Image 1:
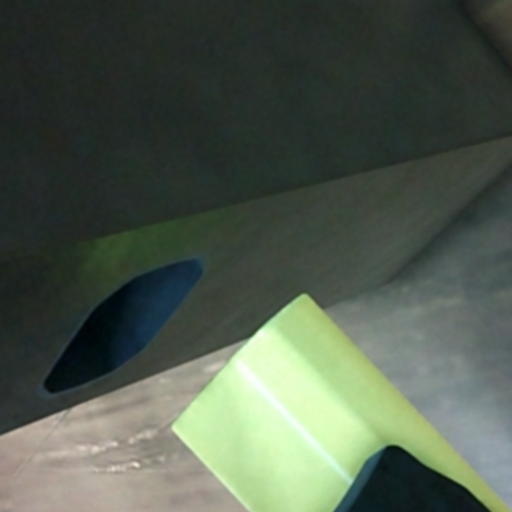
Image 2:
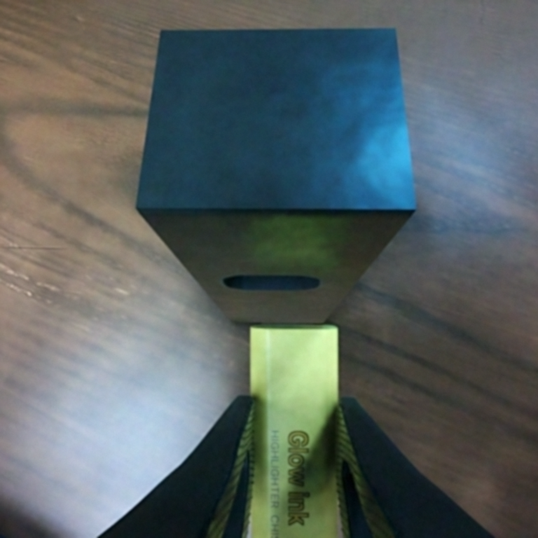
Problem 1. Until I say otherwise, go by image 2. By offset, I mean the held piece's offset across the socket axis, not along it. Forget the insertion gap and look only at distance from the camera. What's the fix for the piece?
Move it toward the camera.
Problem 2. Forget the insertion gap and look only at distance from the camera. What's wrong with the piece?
Too far from the camera.
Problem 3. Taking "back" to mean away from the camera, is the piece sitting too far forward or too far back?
too far back
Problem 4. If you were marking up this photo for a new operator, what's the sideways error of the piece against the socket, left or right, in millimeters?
Right, 6.2 mm
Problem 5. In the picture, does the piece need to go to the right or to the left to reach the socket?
It needs to go to the left.
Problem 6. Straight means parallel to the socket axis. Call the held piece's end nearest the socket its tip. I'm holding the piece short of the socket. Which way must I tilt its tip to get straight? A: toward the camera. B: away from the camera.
B
